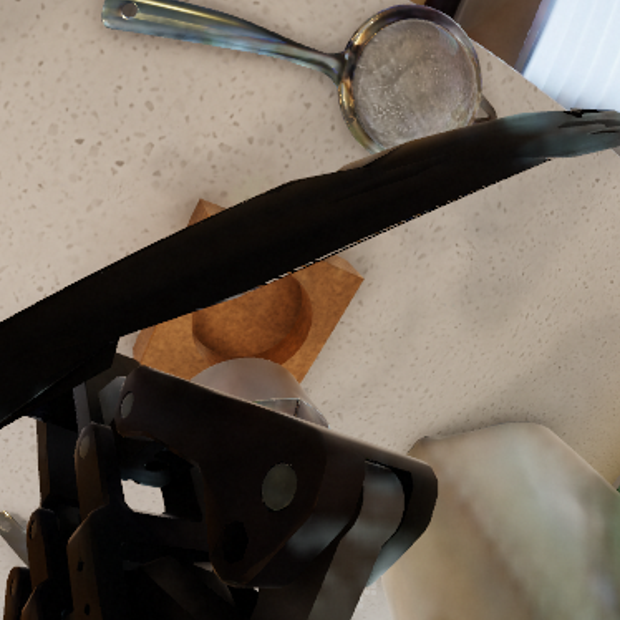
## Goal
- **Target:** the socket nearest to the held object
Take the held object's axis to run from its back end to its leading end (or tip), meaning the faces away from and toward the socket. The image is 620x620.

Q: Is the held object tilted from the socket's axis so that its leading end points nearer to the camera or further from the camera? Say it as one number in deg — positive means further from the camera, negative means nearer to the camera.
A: -2
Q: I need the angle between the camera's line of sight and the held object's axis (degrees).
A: 43
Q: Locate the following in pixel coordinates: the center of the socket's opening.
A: (252, 323)
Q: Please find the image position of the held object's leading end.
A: (236, 412)
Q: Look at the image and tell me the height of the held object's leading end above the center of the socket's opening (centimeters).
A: 5.39
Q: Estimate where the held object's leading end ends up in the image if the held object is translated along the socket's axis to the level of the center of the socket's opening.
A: (212, 338)
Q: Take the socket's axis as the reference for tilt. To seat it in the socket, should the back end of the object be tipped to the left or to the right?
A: left
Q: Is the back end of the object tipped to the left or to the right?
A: right
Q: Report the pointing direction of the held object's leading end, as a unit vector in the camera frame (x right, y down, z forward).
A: [-0.23, -0.58, 0.78]
